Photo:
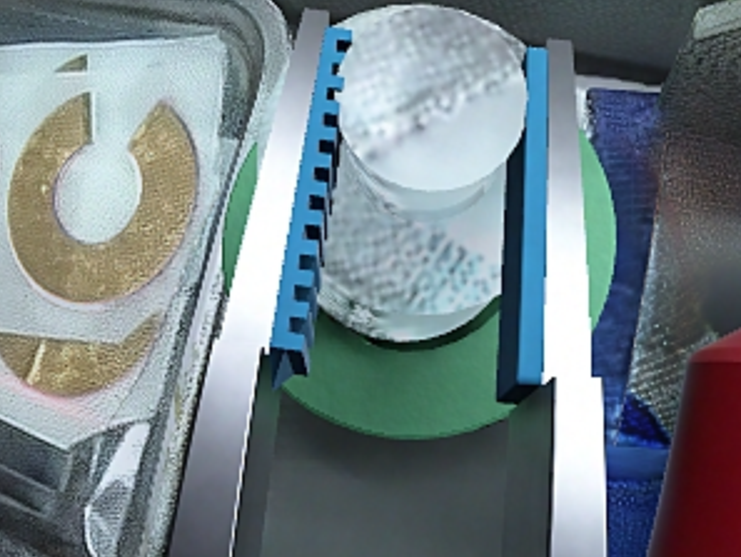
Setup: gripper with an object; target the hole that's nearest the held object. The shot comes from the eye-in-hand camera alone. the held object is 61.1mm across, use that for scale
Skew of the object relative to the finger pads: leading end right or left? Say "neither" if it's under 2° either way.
neither

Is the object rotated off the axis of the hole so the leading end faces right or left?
left

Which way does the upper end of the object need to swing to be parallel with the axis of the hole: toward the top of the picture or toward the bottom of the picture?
up

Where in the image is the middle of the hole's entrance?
(409, 234)

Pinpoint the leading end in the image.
(403, 227)

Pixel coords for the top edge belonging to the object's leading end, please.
(405, 117)

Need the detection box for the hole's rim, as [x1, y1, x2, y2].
[297, 124, 528, 351]

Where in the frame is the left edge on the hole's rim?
(297, 235)

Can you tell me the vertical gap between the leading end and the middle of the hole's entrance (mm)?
9.3

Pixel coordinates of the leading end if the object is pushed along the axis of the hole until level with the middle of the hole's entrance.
(409, 234)

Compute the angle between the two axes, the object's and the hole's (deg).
14
